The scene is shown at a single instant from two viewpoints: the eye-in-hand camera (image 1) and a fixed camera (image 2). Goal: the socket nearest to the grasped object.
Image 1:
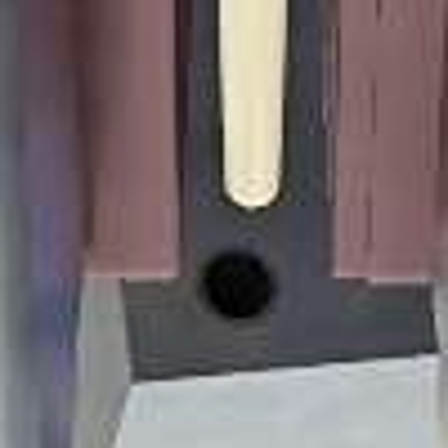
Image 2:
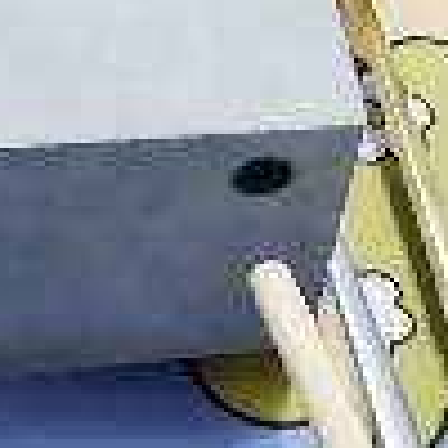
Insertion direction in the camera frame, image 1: [-0.14, 0.64, 0.76]
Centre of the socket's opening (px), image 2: (262, 176)
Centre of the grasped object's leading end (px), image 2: (265, 271)
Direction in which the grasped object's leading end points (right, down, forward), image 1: [0.02, 0.60, 0.80]
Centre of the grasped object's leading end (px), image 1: (252, 184)

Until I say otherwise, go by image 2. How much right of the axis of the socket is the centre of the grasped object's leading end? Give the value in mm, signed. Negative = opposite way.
-2.3

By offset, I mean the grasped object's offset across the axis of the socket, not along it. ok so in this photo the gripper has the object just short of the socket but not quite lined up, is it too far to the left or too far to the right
too far to the left
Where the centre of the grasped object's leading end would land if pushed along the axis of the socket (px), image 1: (236, 228)
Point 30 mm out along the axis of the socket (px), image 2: (310, 380)
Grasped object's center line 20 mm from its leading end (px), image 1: (252, 97)
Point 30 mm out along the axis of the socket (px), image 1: (289, 149)

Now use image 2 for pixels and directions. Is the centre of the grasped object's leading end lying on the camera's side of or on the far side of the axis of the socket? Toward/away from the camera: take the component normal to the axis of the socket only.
Far side

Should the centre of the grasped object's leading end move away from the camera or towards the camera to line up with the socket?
Towards
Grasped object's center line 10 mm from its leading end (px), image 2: (294, 335)
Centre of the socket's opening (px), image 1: (238, 285)
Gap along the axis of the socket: 10.2 mm
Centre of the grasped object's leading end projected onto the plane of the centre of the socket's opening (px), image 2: (250, 206)
